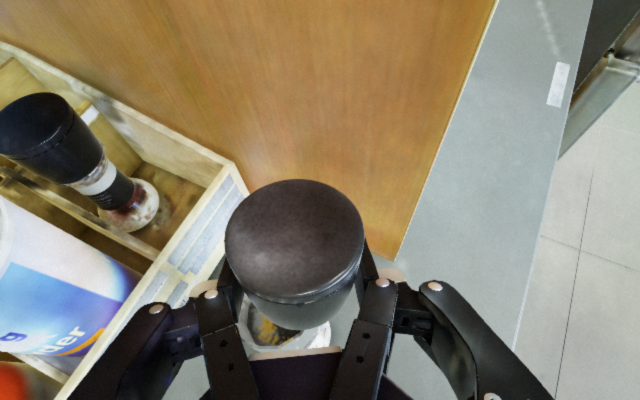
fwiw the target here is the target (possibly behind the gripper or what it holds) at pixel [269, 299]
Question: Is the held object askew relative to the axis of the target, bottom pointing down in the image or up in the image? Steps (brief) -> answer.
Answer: Bottom at (301, 281)
50 mm back along its center line: (293, 228)
If it were straight, that would be at (287, 248)
The difference has a component of 20.5 px up in the image
At about 2.28 px/mm, that's 20.5 / 2.28 = 9.0 mm
Its back end leans asin(9.0 / 50) = 10° that way, so its bottom points down in the image
=> down
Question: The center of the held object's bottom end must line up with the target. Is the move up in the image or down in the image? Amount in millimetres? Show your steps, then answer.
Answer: Bottom at (301, 281), target at (269, 299)
Gap along the axis ≈ 6.7 mm
Pushed straight on, it lands at (302, 285)
Its miss has a component of 14.4 px up in the image
Scale that way ≈ 1.86 px/mm
Offset = 14.4 / 1.86 = 7.7 mm
=> 7.7 mm down
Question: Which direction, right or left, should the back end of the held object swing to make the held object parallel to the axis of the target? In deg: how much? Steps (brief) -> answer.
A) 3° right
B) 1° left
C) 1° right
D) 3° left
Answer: Bottom at (301, 281)
50 mm back along its center line: (293, 228)
If it were straight, that would be at (287, 248)
The difference has a component of 5.4 px right
At about 2.43 px/mm, that's 5.4 / 2.43 = 2.2 mm
Its back end leans asin(2.2 / 50) = 3° that way, so its bottom points left
=> D
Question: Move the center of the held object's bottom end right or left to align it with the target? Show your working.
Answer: Bottom at (301, 281), target at (269, 299)
Gap along the axis ≈ 6.7 mm
Pushed straight on, it lands at (302, 285)
Its miss has a component of 32.4 px right
Scale that way ≈ 1.83 px/mm
Offset = 32.4 / 1.83 = 17.7 mm
=> left
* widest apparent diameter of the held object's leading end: 97 px
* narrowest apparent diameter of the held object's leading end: 89 px
